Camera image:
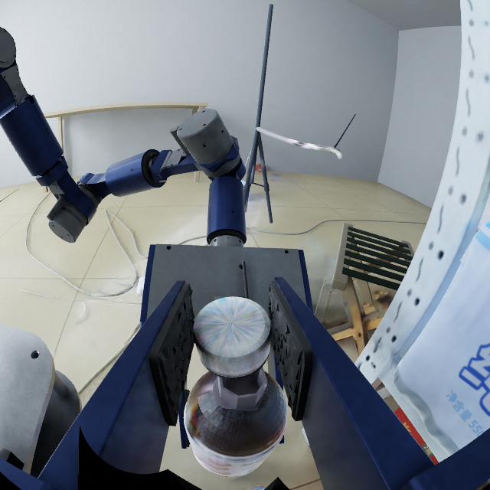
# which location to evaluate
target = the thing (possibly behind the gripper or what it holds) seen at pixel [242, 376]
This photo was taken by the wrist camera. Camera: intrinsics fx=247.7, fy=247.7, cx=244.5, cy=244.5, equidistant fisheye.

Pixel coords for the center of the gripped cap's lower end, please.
(233, 347)
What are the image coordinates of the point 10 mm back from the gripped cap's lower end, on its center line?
(232, 334)
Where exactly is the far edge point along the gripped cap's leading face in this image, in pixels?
(237, 320)
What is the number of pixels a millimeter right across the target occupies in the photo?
1.9
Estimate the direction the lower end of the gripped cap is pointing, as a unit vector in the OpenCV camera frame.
[0.02, 0.82, 0.57]
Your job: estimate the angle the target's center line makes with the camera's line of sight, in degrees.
31
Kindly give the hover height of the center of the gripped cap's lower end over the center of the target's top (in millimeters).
27
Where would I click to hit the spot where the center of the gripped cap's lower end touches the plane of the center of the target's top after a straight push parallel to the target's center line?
(230, 377)
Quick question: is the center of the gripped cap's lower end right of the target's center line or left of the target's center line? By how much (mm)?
6 mm left
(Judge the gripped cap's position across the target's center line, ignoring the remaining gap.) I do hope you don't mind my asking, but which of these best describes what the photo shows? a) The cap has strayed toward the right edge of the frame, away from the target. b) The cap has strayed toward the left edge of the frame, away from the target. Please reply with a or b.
b
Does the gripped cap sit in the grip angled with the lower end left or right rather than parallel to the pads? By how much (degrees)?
1 degree right
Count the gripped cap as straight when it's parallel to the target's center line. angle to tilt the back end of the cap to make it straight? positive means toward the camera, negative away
-7°
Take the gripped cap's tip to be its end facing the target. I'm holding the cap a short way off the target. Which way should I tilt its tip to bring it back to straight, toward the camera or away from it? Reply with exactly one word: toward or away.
toward
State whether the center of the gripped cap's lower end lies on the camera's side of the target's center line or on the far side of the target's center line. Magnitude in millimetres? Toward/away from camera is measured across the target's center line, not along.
1 mm to the camera's side
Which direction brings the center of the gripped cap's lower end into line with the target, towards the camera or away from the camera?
Away
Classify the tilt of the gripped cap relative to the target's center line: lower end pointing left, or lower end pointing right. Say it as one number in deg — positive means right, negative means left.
6
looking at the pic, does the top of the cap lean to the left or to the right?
left
